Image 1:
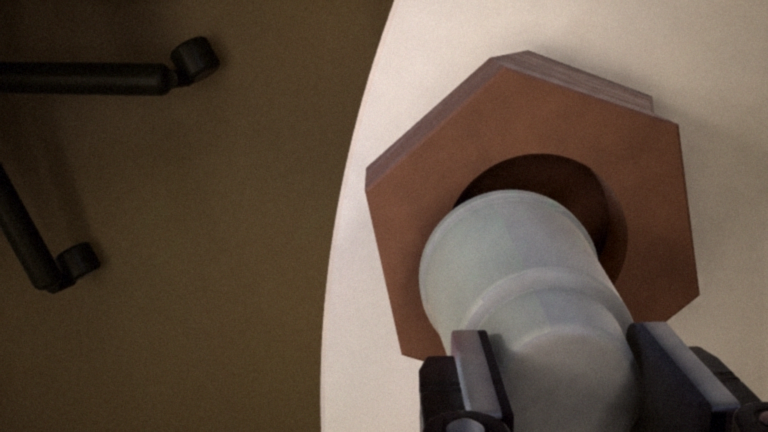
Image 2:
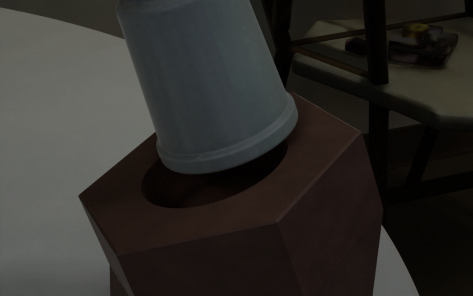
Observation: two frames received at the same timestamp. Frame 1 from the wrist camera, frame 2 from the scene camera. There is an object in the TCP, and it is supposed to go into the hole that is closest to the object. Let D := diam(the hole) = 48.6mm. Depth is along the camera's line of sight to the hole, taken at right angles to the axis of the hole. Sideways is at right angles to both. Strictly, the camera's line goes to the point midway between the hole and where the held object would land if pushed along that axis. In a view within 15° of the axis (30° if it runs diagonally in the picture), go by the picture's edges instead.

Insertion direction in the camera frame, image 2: [0.30, 0.85, 0.43]
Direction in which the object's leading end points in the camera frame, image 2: [0.31, 0.85, 0.43]
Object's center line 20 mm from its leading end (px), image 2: (209, 80)
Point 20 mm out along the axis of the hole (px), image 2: (193, 108)
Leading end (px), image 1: (506, 274)
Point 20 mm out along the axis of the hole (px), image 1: (550, 268)
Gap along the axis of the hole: 3.9 mm
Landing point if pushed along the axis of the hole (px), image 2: (233, 145)
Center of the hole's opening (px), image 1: (535, 244)
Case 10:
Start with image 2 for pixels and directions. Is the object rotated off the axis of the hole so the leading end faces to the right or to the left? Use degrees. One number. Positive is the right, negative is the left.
0.5
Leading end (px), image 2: (229, 135)
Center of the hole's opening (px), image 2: (213, 163)
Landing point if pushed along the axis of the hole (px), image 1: (504, 270)
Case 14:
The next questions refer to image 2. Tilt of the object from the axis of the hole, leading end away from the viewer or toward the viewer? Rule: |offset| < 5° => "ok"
ok
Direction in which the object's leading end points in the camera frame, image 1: [-0.02, -0.26, 0.97]
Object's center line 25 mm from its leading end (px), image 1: (523, 309)
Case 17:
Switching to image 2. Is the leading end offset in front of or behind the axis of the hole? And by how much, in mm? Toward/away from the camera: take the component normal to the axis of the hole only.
7.4 mm behind
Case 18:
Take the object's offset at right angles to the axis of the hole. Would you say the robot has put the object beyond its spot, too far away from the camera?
Yes
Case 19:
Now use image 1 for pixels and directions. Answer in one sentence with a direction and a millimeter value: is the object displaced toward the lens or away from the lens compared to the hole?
It is displaced 2.5 mm away from the lens.
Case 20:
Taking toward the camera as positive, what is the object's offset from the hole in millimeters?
-2.5 mm
